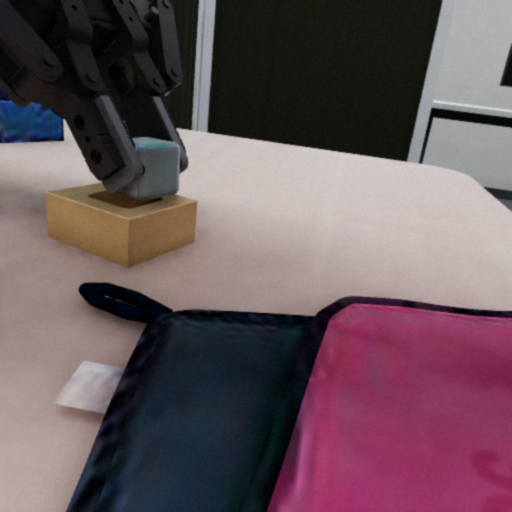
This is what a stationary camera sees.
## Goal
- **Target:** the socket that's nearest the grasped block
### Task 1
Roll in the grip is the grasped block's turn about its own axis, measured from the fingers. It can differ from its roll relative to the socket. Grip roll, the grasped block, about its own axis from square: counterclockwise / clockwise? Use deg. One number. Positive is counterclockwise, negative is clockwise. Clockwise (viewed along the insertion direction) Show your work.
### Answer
Across its leading end, its midline runs from [123, 197] to [164, 190]
Square in the fingers, that would run from [126, 197] to [161, 190]
So it's rolled about 9° clockwise
=> -9
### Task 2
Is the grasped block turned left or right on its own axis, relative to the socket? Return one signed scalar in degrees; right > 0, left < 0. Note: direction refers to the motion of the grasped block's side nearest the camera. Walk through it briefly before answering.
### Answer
Across its leading end, its midline runs from [123, 197] to [164, 190]
Matched to the socket, that would run from [126, 197] to [161, 190]
So it's rolled about 9° left
=> -9
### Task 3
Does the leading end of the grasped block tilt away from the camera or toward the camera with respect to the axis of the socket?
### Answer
toward
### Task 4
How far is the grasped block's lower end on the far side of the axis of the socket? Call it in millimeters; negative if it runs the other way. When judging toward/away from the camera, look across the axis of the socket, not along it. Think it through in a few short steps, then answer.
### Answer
Leading end at [144, 193], socket at [125, 197]
Gap along the axis ≈ 2.9 mm
Pushed straight in, it lands at [144, 199]
Its miss has a component of 1.2 px toward the camera
Scale that way ≈ 0.55 px/mm
Offset = 1.2 / 0.55 = 2.2 mm
=> -2.2
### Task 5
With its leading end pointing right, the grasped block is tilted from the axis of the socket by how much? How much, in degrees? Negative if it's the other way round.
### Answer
2
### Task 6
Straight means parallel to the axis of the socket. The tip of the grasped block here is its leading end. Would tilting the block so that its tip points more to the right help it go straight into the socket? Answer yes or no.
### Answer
no
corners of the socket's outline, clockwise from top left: [81, 194], [124, 186], [168, 199], [127, 209]
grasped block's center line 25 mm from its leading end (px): [144, 141]
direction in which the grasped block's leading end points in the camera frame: [-0.07, 0.94, 0.34]
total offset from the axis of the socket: 9.1 mm
